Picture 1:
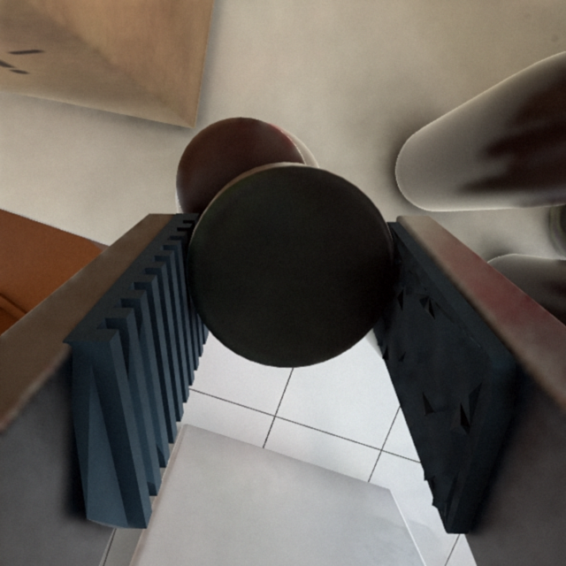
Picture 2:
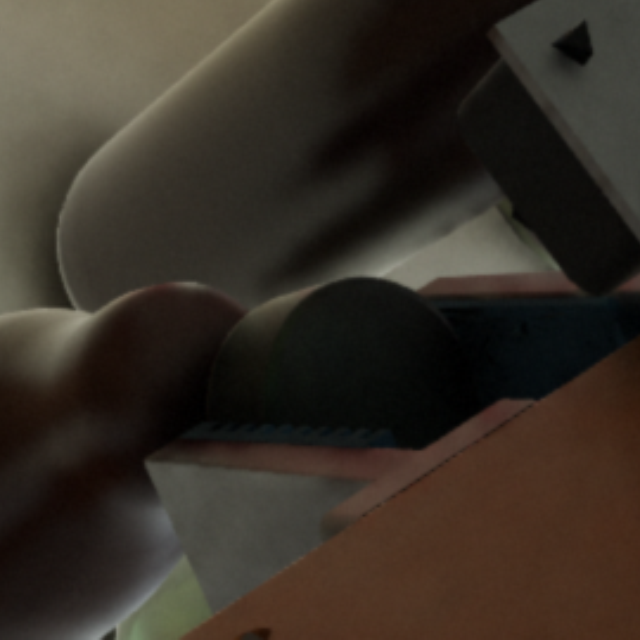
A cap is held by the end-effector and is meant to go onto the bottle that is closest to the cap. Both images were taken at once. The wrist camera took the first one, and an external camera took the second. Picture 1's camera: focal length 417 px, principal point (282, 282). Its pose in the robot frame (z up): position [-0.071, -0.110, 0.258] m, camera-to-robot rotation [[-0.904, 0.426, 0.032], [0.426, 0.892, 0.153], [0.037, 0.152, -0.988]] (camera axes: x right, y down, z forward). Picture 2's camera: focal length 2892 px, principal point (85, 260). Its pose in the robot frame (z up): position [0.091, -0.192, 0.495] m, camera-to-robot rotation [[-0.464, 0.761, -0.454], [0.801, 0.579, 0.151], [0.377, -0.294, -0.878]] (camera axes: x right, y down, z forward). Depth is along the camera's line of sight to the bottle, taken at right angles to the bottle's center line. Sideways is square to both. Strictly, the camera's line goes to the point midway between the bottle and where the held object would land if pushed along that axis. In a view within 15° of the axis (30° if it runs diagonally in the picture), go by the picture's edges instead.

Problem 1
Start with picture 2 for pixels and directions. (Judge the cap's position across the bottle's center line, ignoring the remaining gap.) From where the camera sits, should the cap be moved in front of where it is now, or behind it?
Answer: in front
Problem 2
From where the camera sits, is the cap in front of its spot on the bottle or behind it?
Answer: behind
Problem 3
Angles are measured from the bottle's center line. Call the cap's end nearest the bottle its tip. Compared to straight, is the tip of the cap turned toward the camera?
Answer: Yes
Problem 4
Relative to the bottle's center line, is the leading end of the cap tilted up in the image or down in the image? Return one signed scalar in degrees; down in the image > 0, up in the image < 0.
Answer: -9
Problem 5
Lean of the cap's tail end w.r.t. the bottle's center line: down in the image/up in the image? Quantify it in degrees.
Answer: 9° down
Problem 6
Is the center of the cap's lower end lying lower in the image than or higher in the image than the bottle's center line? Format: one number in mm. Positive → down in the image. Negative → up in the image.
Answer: 12.0
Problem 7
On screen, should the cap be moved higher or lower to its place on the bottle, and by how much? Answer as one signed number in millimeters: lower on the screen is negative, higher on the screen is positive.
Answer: +12.0 mm
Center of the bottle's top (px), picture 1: (241, 184)
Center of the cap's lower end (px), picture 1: (285, 252)
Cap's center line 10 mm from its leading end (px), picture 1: (290, 267)
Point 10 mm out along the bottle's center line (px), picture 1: (237, 179)
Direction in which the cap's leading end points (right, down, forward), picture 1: [-0.08, -0.30, 0.95]
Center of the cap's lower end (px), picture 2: (311, 419)
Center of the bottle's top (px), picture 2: (201, 372)
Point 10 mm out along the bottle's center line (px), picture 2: (234, 351)
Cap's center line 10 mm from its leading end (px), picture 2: (357, 408)
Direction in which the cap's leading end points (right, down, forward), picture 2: [-0.49, 0.18, 0.85]
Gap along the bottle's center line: 3.4 mm
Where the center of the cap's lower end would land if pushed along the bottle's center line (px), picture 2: (299, 425)
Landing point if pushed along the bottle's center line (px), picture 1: (284, 251)
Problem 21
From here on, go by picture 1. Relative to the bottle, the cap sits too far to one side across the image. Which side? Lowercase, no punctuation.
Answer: right
